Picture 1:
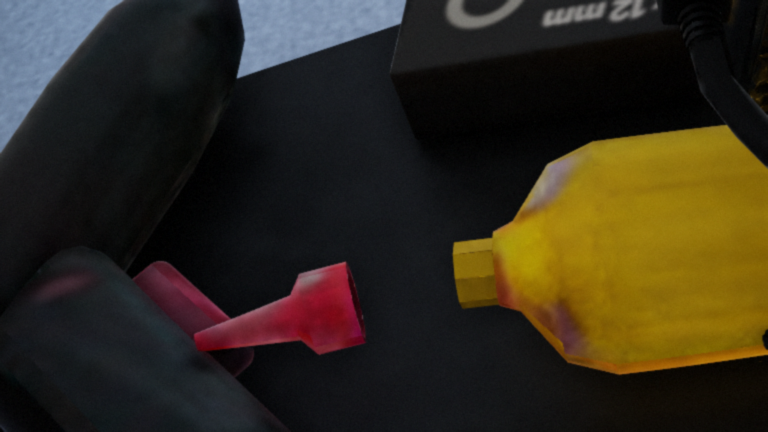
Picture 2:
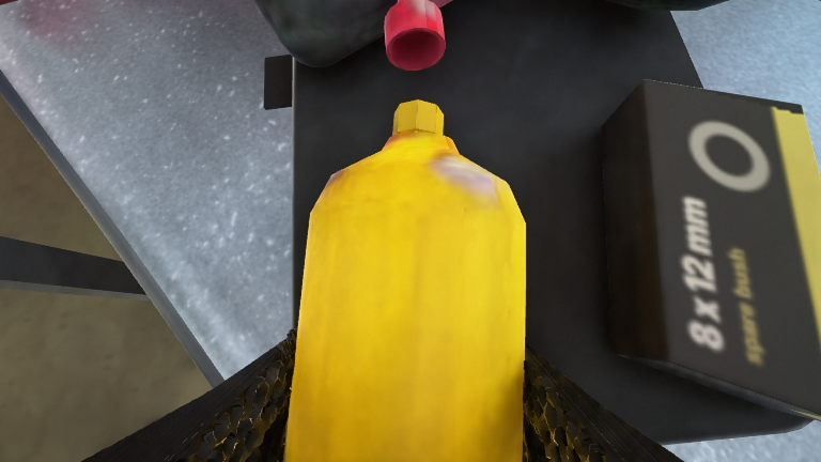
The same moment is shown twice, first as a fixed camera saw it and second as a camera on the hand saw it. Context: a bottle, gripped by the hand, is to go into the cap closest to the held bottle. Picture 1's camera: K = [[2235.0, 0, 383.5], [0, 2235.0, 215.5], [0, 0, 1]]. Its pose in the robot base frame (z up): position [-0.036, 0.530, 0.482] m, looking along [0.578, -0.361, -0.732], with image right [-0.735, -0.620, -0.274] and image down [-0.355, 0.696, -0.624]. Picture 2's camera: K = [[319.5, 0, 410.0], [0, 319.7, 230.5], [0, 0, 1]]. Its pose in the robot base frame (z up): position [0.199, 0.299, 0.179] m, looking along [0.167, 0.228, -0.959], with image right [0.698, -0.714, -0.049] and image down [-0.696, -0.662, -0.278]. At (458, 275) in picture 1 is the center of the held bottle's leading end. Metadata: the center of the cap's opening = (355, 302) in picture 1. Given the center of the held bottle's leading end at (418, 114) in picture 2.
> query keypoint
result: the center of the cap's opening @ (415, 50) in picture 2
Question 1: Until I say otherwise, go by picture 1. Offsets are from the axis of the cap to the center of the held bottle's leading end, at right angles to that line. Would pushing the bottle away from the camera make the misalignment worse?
No
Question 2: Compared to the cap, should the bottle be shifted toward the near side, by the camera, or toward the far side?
Toward the far side, 1.8 mm.
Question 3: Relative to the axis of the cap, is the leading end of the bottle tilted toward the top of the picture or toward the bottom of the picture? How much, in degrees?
Up, 6 degrees
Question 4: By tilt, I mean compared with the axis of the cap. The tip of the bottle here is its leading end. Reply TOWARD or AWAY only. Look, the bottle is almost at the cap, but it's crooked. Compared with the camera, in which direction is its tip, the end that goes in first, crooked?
AWAY
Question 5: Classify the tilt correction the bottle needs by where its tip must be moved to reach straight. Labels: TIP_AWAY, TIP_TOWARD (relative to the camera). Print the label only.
TIP_TOWARD
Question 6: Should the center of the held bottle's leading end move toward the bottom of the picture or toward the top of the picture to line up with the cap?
Down
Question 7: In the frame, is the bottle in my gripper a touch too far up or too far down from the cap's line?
up
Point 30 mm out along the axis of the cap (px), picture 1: (482, 273)
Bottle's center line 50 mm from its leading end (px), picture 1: (676, 249)
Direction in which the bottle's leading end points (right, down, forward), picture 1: [-0.98, 0.12, 0.15]
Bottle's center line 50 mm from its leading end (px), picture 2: (407, 276)
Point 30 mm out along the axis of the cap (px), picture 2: (422, 133)
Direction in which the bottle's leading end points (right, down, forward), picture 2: [0.07, -0.98, 0.19]
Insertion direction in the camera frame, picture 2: [-0.06, -0.98, 0.20]
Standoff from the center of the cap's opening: 24.6 mm
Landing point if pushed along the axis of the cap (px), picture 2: (413, 46)
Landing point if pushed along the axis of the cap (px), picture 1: (353, 299)
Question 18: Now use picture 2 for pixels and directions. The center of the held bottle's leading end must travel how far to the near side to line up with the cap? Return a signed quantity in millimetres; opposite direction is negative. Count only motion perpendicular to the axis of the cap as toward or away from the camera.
-1.9
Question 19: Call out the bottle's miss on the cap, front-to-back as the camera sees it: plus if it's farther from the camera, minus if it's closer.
-1.9 mm
